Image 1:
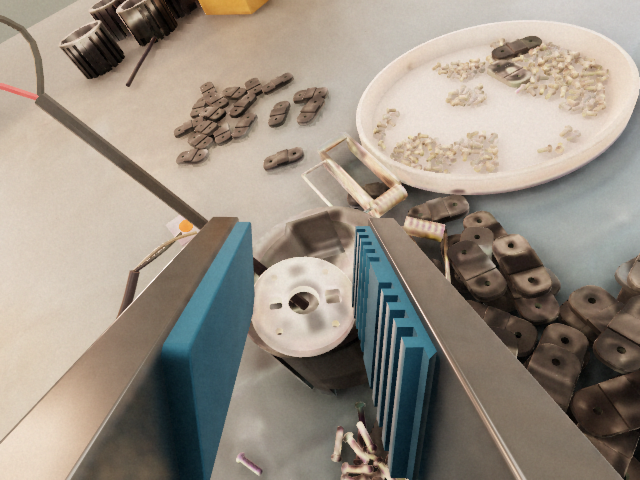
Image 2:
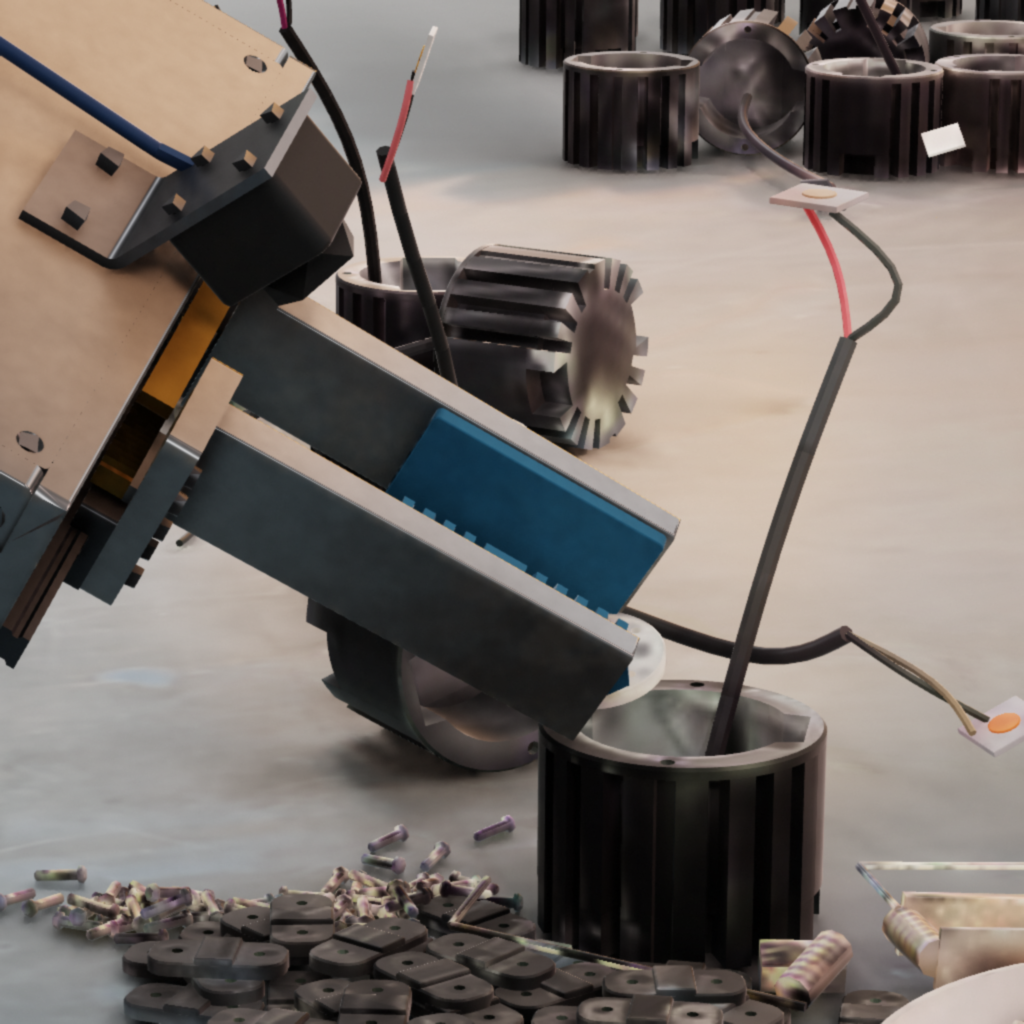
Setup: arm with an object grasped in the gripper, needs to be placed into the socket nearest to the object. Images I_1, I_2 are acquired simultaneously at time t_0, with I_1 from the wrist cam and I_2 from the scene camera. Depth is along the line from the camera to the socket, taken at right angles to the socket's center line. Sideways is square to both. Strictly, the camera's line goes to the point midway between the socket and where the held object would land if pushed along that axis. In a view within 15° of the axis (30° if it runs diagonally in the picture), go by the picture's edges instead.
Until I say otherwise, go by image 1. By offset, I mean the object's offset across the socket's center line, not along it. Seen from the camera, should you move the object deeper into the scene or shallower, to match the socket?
Deeper
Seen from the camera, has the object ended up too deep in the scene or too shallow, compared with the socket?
Too shallow
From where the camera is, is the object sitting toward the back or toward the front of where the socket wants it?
front
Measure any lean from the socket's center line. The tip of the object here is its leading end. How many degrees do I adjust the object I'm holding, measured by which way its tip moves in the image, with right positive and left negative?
17°
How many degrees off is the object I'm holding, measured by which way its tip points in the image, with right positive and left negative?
-17°
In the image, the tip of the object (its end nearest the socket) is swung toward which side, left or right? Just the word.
left
